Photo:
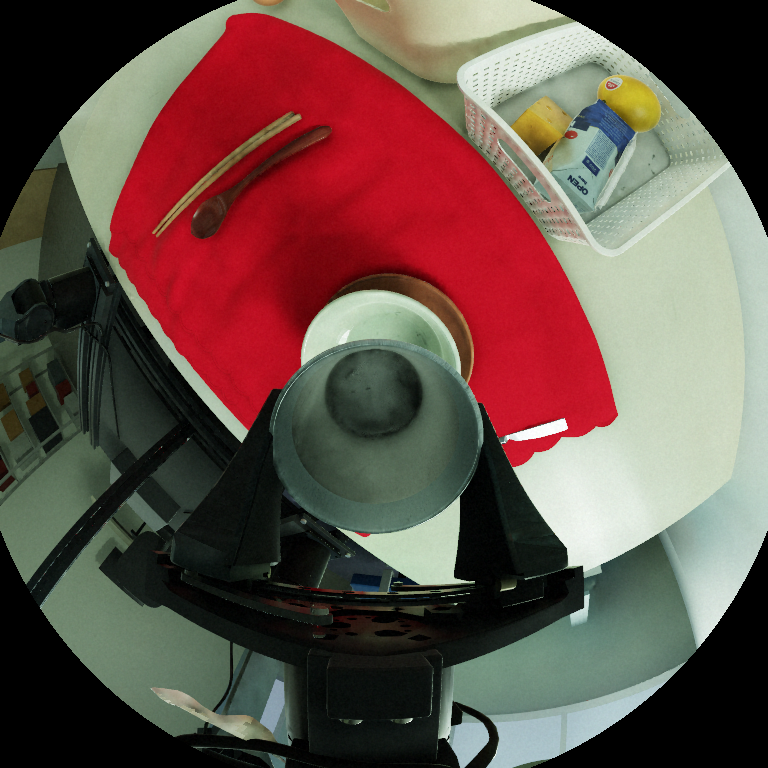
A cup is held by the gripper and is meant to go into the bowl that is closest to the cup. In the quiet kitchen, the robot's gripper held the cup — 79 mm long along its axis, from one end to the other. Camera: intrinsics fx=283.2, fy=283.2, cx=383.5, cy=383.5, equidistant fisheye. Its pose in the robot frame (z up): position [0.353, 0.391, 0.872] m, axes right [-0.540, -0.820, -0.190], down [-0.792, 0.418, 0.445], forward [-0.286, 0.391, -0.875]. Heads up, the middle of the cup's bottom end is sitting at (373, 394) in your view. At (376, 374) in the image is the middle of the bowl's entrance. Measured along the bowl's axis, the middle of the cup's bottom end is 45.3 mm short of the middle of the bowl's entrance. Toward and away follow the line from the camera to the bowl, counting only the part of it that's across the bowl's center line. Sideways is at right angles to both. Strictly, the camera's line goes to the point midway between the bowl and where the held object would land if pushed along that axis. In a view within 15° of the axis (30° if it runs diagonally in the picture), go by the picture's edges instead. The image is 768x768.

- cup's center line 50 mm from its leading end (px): (375, 423)
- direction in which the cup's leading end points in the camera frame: [-0.05, -0.22, 0.97]
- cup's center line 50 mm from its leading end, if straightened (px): (349, 445)
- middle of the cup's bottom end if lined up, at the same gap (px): (360, 404)
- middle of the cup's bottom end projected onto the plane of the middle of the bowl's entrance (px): (387, 365)

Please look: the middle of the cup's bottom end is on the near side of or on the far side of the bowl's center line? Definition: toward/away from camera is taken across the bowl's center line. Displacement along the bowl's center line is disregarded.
near side

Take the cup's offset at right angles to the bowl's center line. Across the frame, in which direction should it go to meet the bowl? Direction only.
left

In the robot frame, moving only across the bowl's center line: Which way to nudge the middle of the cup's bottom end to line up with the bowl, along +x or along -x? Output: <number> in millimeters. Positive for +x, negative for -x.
-2.2

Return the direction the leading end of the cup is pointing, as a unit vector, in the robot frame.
[-0.07, 0.33, -0.94]

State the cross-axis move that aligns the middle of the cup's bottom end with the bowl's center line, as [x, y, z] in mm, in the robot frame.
[-2.2, 11.5, 0.0]

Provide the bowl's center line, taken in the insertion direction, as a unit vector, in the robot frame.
[0.00, 0.00, -1.00]

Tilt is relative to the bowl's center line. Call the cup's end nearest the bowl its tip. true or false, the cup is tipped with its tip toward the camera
false

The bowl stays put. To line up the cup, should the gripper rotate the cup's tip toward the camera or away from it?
Rotate the tip 19° toward the camera.

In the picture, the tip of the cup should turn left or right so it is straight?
right

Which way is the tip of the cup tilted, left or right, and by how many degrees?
Left, 7 degrees
